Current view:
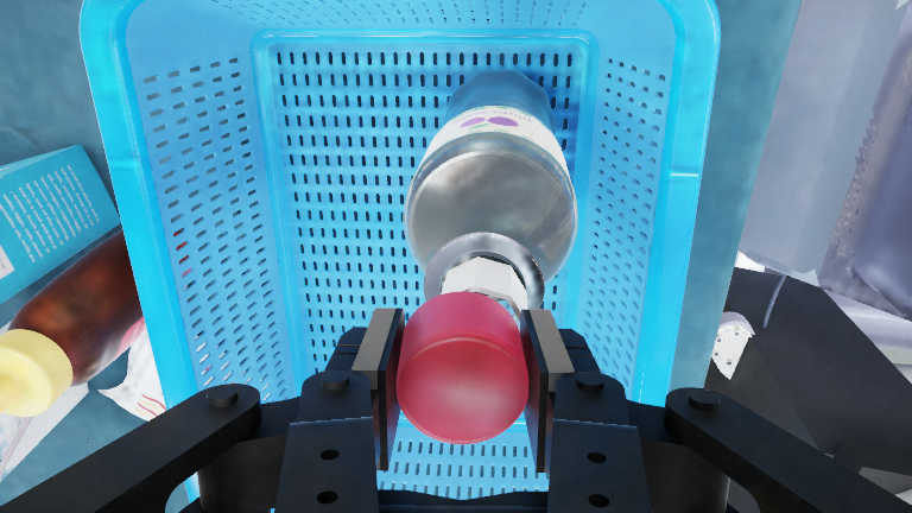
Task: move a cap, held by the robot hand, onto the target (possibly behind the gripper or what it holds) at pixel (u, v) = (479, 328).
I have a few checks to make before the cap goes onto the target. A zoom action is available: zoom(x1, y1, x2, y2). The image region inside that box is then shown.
zoom(360, 220, 580, 440)
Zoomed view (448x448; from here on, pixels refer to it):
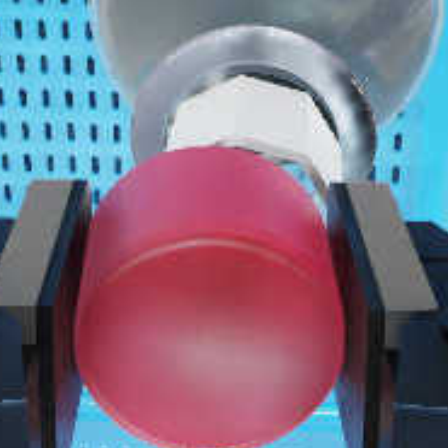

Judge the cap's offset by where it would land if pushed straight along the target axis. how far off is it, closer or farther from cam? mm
farther, 2.7 mm

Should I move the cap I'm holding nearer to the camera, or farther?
I should move it nearer.

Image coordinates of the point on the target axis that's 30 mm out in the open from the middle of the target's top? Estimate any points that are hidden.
x=231, y=370

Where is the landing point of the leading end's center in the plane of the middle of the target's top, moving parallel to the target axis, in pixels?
x=209, y=236

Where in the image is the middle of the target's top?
x=244, y=221

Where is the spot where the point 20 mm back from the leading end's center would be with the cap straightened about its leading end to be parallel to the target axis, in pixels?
x=193, y=354

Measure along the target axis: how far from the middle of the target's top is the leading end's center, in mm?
4.4 mm

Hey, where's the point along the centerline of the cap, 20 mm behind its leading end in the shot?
x=209, y=346

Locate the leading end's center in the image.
x=206, y=255

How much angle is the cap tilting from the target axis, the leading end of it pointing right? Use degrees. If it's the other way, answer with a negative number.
-5

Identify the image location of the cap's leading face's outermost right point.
x=327, y=264

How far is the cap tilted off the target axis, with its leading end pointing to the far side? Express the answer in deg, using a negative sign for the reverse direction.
3

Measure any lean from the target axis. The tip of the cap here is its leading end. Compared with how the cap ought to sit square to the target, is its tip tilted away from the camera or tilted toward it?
Away from the camera

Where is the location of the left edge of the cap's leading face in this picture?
x=85, y=245

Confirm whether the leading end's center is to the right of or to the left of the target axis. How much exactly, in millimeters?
Left, 4.1 mm

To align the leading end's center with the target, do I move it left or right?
Right

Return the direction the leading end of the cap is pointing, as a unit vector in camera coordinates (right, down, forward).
[-0.01, -0.37, 0.93]
